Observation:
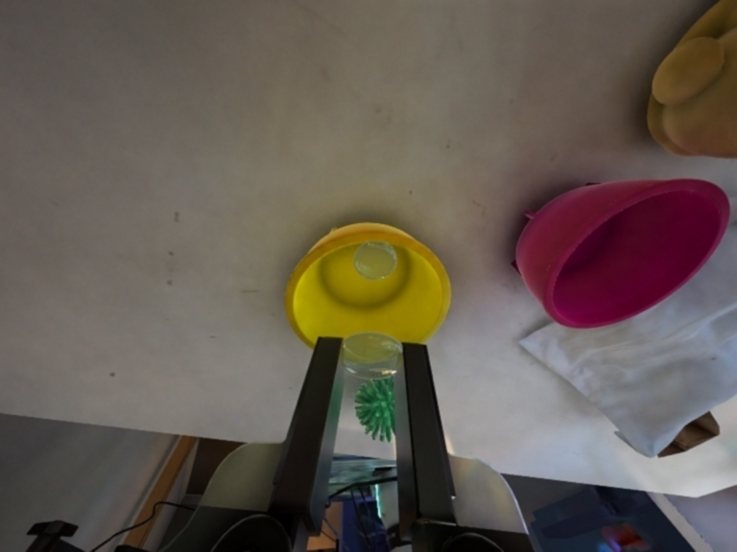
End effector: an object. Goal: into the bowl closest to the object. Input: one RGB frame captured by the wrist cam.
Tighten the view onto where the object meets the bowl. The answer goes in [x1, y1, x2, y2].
[190, 130, 500, 440]
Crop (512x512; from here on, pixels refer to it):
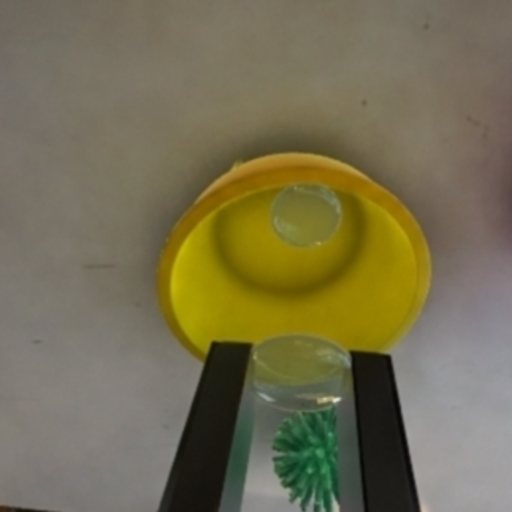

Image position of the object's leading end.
(300, 359)

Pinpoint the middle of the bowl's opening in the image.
(296, 298)

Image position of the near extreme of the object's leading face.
(294, 327)

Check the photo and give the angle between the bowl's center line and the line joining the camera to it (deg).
40°

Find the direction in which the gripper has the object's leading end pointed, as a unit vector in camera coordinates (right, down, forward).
[0.06, -0.66, 0.75]

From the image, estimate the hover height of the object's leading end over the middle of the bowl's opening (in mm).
15 mm

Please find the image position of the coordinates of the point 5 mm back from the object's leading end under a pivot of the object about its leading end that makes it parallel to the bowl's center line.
(303, 381)

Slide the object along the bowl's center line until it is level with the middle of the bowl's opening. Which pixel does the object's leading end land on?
(294, 305)

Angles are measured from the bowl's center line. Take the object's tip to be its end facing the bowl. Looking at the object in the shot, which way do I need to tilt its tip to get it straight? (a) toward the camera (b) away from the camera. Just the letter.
b

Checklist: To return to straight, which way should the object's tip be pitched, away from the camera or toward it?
The tip should be pitched 10° away from the camera.

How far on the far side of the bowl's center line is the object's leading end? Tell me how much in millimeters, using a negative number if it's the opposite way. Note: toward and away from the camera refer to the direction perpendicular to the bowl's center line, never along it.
2

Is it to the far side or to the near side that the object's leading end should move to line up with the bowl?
Near side

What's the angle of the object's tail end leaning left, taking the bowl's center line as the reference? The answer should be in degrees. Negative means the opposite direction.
9

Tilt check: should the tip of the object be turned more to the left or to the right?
left
